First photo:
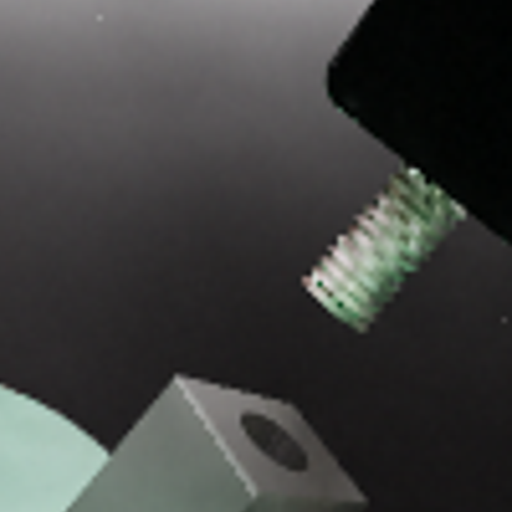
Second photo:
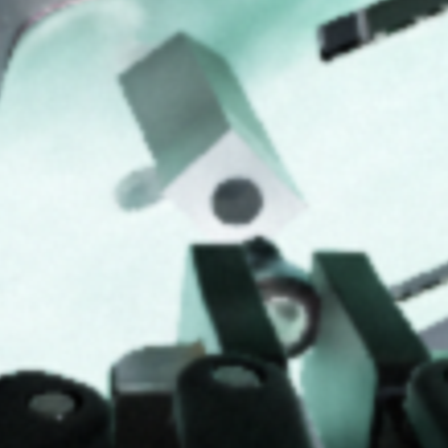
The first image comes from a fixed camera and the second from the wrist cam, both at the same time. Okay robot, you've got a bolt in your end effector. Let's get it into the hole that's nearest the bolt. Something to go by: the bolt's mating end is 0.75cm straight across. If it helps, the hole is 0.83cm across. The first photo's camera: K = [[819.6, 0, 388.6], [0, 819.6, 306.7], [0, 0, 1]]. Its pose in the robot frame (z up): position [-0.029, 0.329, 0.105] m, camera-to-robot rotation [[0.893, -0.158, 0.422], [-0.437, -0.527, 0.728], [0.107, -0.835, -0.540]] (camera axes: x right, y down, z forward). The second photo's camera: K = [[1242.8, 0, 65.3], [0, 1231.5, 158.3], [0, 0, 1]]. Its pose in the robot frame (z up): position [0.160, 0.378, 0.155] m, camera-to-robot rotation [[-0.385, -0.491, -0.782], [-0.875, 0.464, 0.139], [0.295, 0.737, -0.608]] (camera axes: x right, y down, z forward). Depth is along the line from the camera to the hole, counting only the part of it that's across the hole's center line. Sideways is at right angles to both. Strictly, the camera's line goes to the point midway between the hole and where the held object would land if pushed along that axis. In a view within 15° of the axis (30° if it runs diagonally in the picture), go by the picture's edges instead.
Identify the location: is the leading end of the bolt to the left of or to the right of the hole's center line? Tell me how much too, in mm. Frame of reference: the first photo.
Left, 4 mm
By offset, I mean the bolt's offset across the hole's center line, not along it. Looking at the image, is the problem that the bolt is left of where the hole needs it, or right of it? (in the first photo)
It's left of it.
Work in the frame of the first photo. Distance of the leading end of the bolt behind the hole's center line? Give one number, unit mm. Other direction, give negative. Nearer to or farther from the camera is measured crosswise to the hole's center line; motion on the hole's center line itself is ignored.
-2
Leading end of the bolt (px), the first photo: (335, 303)
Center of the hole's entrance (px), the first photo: (275, 441)
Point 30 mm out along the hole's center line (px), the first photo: (478, 204)
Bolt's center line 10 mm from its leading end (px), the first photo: (406, 221)
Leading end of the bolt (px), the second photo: (257, 260)
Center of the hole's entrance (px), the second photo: (236, 201)
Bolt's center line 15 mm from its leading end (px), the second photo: (271, 296)
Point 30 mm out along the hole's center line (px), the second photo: (263, 268)
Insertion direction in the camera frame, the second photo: [0.01, -0.27, 0.96]
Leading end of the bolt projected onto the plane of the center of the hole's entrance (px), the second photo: (244, 228)
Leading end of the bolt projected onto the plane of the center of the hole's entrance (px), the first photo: (236, 420)
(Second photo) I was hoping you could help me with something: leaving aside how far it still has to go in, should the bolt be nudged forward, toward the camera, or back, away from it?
forward
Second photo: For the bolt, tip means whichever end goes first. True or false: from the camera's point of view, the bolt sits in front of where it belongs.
False
